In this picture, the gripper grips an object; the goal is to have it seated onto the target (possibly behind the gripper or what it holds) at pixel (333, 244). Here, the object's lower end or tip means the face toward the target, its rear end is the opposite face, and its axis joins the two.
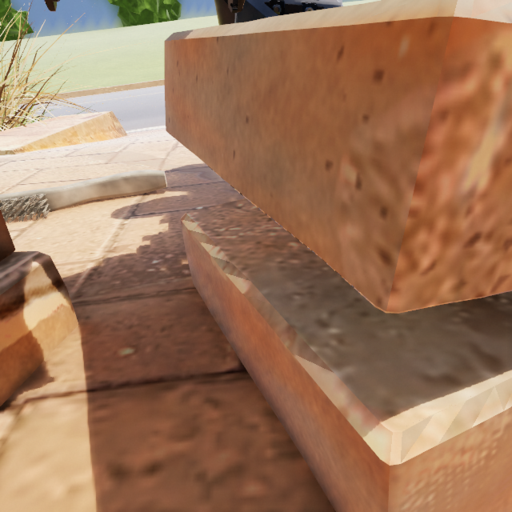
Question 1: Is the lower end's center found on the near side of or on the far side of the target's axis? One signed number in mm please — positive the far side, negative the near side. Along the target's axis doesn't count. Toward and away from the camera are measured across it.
-0.8
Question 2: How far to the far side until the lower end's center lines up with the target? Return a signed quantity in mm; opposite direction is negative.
+0.8
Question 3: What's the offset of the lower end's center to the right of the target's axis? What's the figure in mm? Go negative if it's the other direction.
-0.2
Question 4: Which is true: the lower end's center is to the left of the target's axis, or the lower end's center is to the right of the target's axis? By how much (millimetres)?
Left, 0.2 mm
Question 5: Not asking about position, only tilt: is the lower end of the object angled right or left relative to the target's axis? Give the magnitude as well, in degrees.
Left, 9.9°
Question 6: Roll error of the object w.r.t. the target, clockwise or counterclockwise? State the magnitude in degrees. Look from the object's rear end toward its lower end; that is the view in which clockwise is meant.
Clockwise, 0.8°
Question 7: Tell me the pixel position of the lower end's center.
(329, 171)
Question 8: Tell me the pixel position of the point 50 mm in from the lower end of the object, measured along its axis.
(348, 35)
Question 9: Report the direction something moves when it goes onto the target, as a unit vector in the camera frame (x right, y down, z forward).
[0.11, 0.90, 0.42]
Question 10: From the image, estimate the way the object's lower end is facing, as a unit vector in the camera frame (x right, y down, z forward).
[-0.06, 0.91, 0.42]
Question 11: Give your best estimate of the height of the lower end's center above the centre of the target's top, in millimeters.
33.4 mm
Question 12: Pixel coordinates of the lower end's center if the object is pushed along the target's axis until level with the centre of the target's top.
(332, 245)
